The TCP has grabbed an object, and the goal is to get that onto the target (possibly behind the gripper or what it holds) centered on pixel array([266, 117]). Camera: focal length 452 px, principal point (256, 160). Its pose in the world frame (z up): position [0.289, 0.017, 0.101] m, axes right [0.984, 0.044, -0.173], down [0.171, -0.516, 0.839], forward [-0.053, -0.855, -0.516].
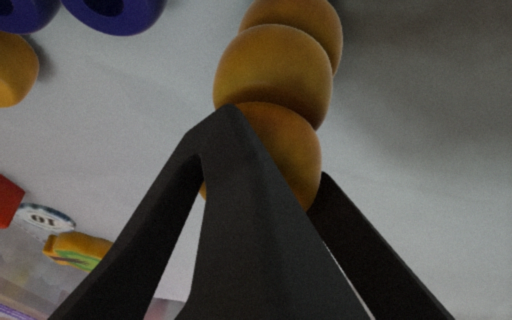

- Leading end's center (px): (265, 134)
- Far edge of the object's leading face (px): (259, 164)
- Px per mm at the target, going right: 4.3
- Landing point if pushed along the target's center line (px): (266, 131)
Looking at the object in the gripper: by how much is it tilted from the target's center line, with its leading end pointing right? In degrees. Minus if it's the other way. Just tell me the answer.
+1
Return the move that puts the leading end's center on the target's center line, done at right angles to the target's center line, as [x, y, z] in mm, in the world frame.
[-0.3, 5.5, 0.0]
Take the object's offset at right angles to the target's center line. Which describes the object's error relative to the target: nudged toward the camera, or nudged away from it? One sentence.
It's nudged away from the camera.
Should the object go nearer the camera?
Yes
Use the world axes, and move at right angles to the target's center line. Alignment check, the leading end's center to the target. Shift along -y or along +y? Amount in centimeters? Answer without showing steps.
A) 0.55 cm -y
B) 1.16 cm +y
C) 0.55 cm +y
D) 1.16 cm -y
C
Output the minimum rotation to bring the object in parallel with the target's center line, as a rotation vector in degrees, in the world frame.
[4, 0, 0]
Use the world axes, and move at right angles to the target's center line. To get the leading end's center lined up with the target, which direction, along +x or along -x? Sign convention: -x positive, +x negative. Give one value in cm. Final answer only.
+0.03
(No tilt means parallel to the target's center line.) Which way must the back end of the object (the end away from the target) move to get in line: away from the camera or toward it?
Away from the camera
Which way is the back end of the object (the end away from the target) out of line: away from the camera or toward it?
Toward it
